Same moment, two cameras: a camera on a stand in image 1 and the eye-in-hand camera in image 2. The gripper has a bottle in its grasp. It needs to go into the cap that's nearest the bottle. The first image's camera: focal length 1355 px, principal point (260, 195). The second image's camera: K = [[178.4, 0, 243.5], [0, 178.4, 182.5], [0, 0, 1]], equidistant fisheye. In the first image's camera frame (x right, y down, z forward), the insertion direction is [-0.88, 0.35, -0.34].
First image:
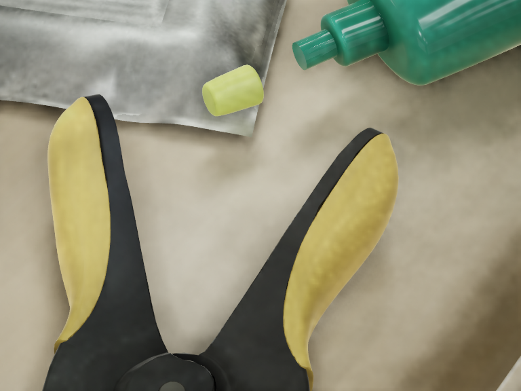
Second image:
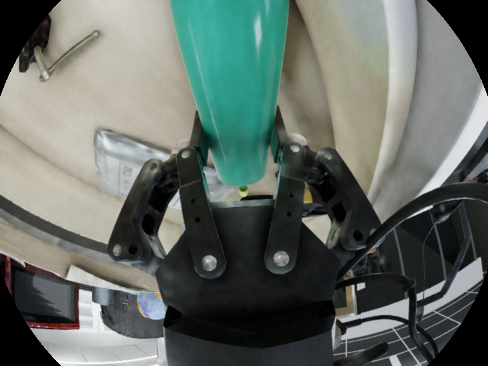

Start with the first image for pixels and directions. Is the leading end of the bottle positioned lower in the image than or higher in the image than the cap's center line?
Higher

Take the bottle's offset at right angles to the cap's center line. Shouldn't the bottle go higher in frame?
No

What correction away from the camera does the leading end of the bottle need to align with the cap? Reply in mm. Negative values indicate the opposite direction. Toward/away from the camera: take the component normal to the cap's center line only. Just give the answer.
3

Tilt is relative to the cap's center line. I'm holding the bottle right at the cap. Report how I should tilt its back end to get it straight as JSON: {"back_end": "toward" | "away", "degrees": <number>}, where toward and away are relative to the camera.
{"back_end": "away", "degrees": 5}

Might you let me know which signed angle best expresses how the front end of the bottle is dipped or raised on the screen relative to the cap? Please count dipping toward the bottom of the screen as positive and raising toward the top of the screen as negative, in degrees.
+3°

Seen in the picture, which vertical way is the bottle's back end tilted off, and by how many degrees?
Up, 3°

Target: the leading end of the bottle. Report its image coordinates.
(299, 56)

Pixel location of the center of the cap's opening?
(254, 83)

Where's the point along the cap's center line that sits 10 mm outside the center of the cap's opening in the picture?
(285, 72)

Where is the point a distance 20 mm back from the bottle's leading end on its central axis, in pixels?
(359, 30)

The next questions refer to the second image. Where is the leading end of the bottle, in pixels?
(242, 184)

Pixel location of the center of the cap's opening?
(243, 187)

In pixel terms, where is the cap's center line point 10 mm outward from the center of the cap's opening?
(242, 183)

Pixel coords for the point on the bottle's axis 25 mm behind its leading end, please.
(241, 173)

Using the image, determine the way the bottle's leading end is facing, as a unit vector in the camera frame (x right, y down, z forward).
[0.02, 0.43, 0.90]

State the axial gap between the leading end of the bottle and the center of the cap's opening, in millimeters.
15

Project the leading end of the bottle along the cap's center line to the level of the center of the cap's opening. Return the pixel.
(243, 191)

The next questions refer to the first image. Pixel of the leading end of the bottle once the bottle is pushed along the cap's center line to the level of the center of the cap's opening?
(254, 72)

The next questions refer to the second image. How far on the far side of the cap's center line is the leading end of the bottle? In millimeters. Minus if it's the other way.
-4
